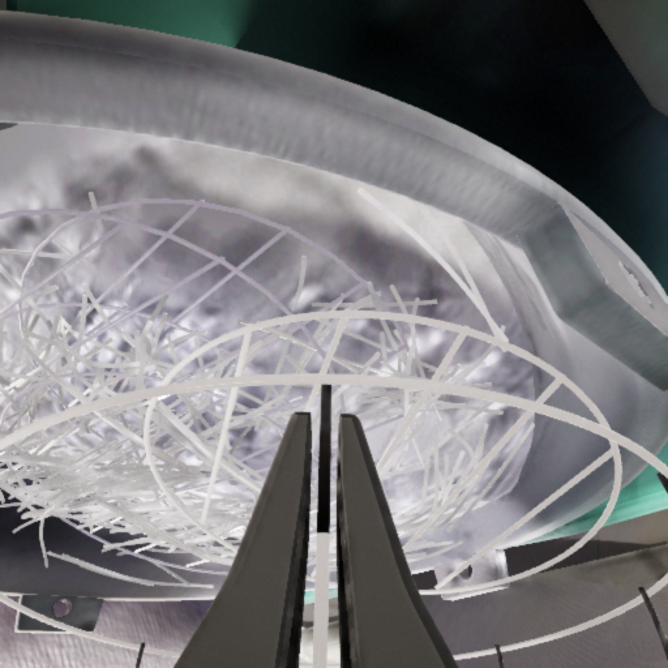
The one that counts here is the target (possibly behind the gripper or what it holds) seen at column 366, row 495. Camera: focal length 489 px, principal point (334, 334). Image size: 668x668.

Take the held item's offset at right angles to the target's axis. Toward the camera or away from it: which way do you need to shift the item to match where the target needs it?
Toward

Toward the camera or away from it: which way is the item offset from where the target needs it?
Away

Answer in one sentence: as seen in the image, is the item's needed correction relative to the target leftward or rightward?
Its needed correction is rightward.

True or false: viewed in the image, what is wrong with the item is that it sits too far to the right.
False

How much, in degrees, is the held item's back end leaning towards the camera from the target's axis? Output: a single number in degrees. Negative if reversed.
-4.0

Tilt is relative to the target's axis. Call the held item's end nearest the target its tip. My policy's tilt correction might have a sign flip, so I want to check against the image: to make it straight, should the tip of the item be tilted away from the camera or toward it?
The tip should be tilted away from the camera.

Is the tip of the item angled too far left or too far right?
Too far left

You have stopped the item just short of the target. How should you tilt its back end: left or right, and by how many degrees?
Left, 7.4°

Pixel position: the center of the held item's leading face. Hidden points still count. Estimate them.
(318, 585)

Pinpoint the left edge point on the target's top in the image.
(145, 463)

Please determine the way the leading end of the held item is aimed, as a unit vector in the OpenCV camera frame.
[0.01, -0.71, 0.71]

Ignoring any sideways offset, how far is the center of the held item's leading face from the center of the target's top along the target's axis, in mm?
33 mm

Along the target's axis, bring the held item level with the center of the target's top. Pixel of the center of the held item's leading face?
(330, 505)

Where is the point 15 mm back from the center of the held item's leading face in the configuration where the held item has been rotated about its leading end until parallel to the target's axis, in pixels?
(311, 629)
